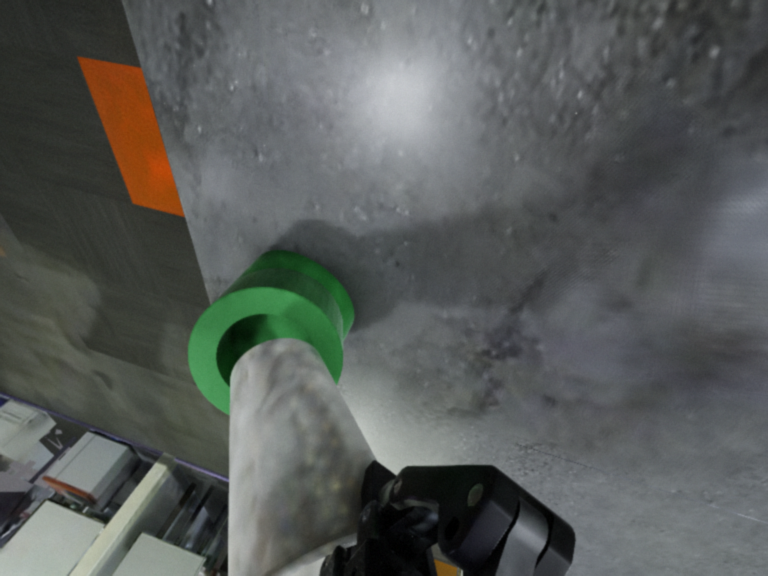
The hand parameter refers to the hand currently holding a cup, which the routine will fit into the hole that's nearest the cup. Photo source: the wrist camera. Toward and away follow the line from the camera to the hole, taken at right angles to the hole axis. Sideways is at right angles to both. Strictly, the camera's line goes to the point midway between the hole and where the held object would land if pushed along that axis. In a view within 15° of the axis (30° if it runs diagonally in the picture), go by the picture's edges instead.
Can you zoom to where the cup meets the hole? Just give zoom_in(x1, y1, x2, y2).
zoom_in(50, 186, 440, 576)
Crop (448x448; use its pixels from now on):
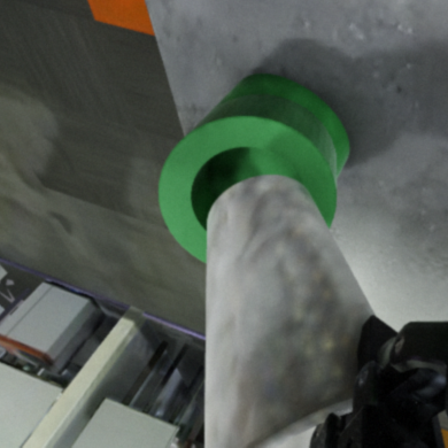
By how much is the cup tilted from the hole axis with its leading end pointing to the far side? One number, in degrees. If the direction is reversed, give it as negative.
-8
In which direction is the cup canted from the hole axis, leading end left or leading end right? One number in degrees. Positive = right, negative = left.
-22
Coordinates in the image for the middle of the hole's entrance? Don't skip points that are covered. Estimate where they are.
[249, 199]
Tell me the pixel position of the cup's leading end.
[261, 213]
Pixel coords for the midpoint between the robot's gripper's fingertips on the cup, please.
[374, 347]
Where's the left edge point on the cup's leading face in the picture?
[209, 210]
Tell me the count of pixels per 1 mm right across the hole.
1.5
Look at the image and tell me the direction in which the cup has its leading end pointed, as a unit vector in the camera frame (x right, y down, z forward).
[-0.39, -0.51, 0.77]
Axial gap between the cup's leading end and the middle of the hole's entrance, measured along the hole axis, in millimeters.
17.8 mm
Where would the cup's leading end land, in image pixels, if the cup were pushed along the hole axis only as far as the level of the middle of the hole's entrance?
[266, 200]
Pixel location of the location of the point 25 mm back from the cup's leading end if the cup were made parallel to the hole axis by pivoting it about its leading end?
[254, 234]
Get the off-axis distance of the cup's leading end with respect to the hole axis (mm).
11.0
